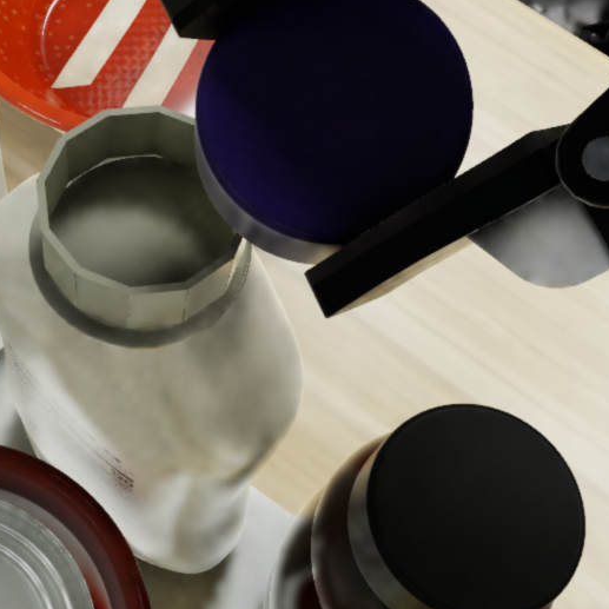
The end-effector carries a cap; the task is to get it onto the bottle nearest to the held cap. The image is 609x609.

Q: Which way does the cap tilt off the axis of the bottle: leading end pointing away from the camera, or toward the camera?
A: Away
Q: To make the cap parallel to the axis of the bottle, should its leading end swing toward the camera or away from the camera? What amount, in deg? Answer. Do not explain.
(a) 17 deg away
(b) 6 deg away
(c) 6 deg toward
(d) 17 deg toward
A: d
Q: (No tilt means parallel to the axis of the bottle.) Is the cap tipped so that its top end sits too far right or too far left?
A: left
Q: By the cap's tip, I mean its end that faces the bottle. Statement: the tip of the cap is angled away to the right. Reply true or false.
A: true
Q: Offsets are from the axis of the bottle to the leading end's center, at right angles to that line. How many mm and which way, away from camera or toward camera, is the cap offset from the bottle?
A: 10.4 mm away from the camera.
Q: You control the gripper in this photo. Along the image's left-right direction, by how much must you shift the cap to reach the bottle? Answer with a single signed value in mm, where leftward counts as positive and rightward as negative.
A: +26.7 mm
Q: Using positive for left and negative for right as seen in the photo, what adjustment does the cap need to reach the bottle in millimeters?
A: +26.7 mm
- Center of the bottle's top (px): (145, 195)
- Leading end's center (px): (323, 138)
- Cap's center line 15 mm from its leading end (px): (333, 109)
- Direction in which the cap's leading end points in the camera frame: [0.04, 0.15, 0.99]
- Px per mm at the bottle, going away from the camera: 5.3
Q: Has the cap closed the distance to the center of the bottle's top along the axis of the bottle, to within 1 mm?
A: No
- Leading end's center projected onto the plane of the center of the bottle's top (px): (311, 174)
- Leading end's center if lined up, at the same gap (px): (147, 159)
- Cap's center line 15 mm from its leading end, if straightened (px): (342, 83)
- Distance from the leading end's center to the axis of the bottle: 28.6 mm
